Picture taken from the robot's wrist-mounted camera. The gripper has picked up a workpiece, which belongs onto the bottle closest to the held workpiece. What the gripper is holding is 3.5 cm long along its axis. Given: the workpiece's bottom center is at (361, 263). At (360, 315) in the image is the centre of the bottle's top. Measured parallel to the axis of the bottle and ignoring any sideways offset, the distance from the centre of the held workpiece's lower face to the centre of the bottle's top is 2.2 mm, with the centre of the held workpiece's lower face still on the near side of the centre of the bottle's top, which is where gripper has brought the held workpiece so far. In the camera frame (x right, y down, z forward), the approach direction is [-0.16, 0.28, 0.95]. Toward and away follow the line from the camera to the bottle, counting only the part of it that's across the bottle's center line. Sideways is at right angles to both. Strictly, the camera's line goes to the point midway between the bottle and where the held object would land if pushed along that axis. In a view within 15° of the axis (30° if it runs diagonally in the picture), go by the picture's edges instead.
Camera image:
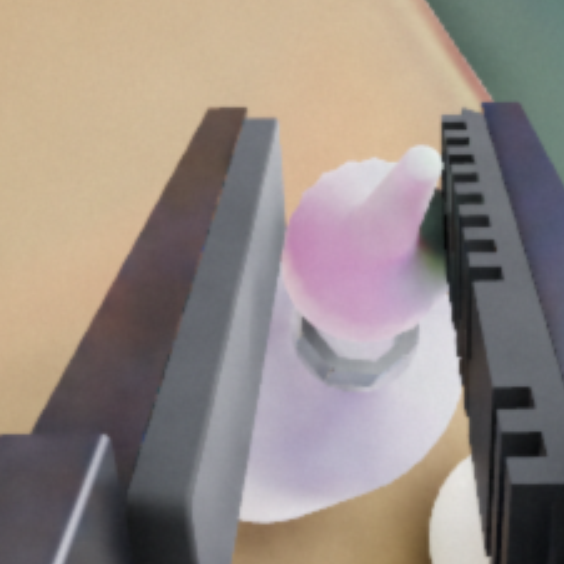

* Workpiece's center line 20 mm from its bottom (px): (387, 214)
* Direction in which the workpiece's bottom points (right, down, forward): [-0.14, 0.16, 0.98]
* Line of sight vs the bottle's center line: 18 degrees
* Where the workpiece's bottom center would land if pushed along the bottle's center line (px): (358, 269)
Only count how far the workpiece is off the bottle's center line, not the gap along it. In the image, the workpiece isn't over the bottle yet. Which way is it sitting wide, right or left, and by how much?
Left, 2.1 mm
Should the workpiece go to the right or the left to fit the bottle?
It should go to the right.
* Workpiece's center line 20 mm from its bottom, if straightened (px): (393, 187)
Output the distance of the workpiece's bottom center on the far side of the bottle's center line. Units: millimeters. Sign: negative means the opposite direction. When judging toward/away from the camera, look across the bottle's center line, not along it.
4.5
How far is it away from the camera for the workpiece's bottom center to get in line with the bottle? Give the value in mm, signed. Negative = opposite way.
-4.5
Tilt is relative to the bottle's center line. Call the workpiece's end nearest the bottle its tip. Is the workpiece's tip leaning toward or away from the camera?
It's leaning away from the camera.
